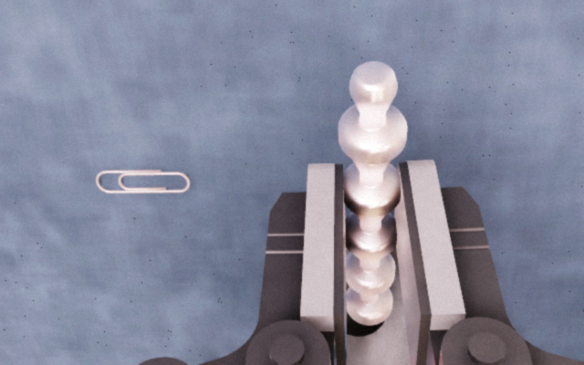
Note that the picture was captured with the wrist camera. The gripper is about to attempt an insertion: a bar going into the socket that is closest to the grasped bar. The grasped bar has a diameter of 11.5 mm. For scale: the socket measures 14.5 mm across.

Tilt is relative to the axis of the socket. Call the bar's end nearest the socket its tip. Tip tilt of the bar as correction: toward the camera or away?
As correction, the tip should be tilted 8° away from the camera.
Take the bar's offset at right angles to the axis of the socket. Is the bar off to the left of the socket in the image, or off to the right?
It's off to the right.
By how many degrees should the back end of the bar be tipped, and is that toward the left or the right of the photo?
4°, toward the left.
